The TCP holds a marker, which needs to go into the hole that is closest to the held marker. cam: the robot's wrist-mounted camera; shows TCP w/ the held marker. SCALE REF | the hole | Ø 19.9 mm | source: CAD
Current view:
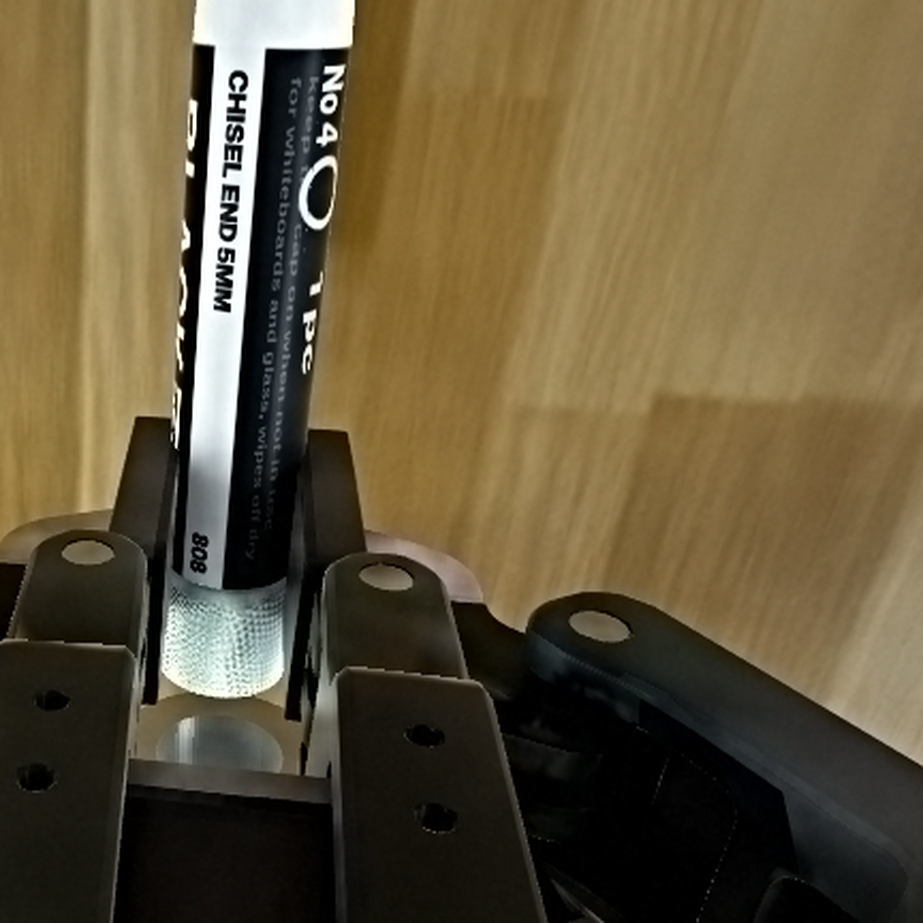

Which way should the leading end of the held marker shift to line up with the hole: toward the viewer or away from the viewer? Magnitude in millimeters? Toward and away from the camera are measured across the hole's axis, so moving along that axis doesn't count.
away, 6.5 mm
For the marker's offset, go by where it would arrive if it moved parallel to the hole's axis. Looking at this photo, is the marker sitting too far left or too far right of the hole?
It's sitting too far left.
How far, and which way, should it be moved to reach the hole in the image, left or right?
0.7 mm right
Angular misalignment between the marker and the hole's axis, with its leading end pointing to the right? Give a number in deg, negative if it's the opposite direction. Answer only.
-1
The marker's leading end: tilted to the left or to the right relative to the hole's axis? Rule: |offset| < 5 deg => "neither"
neither
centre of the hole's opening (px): [219, 753]
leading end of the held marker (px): [220, 661]
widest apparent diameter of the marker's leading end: 127 px
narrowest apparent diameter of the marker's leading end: 70 px
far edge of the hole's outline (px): [221, 715]
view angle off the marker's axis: 56 deg
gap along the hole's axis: 21.9 mm
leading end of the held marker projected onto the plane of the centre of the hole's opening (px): [213, 780]
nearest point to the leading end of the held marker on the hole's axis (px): [226, 637]
